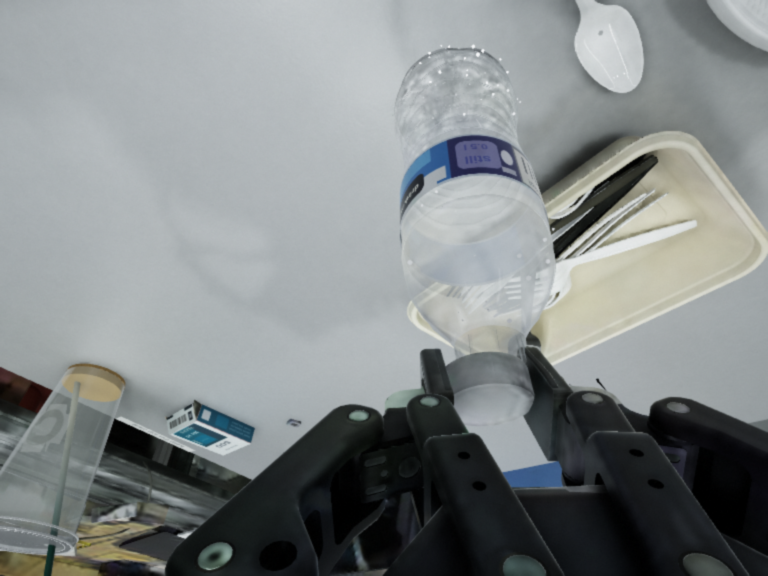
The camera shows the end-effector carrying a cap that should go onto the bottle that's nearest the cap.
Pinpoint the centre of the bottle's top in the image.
(492, 368)

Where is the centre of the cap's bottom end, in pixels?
(482, 374)

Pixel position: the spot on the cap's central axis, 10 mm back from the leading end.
(487, 401)

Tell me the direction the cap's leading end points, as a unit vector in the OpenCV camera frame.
[-0.02, -0.75, 0.66]

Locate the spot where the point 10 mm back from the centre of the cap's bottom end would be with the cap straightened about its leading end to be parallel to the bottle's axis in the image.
(486, 401)

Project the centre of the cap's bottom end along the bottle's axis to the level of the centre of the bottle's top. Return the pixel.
(482, 370)

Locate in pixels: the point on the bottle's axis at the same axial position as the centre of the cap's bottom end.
(493, 373)

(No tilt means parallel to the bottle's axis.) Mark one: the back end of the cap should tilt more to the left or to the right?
left
